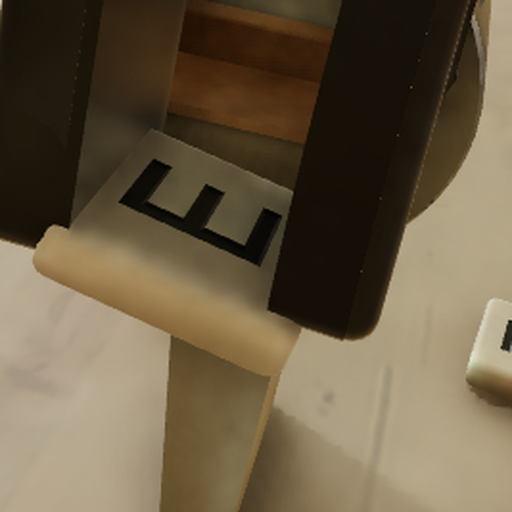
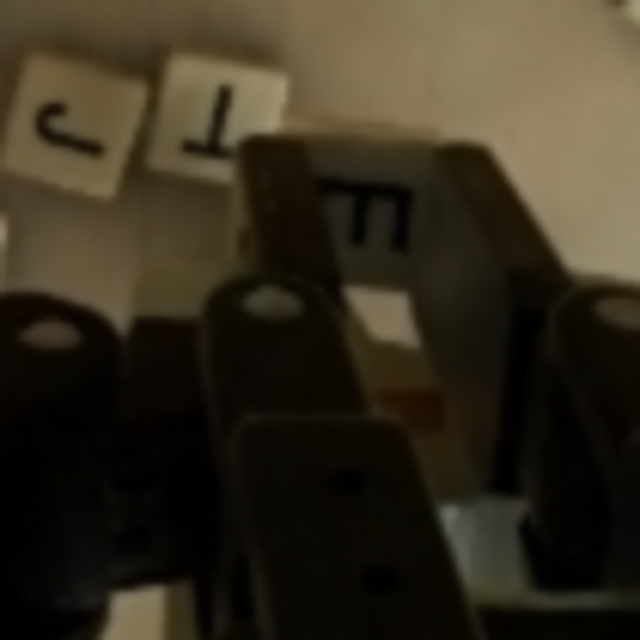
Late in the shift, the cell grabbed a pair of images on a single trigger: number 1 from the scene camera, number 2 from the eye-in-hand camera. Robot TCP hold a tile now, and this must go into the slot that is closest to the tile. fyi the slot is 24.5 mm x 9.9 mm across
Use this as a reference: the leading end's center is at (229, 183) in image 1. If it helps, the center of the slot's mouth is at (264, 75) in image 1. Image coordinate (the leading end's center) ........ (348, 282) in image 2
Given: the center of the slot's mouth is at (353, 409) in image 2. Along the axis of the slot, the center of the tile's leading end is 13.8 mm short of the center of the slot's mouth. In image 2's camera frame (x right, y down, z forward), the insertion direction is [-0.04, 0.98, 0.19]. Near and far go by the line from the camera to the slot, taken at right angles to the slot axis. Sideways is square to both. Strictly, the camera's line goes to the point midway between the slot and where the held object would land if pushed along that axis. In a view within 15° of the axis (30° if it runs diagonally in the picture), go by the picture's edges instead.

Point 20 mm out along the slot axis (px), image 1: (206, 177)
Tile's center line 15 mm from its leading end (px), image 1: (177, 272)
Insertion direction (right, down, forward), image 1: [0.19, -0.36, 0.91]
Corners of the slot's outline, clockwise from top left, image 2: (241, 388), (447, 390), (470, 432), (252, 430)
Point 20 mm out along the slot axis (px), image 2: (366, 243)
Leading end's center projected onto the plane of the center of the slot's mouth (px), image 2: (340, 394)
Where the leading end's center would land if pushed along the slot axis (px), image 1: (266, 113)
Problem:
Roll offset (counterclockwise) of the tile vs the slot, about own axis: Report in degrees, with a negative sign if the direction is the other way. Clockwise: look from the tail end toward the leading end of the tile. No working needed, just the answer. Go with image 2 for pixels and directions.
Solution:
-12
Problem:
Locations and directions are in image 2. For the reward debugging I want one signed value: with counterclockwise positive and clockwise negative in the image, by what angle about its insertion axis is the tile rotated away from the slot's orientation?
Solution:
-12°
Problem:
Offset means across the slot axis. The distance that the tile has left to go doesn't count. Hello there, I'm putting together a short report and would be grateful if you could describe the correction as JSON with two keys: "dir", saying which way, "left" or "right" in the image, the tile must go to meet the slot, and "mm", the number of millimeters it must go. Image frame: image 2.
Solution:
{"dir": "right", "mm": 2}
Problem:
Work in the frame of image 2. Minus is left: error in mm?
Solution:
-2 mm
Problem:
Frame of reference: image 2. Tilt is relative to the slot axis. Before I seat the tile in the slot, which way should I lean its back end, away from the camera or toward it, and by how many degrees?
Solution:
Away from the camera, by 4 degrees.
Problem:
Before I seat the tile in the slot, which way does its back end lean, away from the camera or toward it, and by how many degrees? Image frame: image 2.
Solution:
Toward the camera, by 4 degrees.
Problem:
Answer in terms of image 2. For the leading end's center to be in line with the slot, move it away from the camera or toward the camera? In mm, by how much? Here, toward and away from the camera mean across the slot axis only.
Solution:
Toward, 4 mm
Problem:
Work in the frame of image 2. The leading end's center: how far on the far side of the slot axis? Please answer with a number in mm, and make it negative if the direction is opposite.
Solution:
4
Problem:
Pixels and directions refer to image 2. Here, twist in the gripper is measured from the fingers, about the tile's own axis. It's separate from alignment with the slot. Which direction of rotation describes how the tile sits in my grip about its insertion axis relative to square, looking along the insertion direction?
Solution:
Clockwise
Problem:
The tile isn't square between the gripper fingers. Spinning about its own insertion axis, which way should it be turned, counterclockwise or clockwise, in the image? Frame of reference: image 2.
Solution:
counterclockwise
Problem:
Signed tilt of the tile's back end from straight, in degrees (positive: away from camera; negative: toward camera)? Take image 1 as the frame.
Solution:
-4°
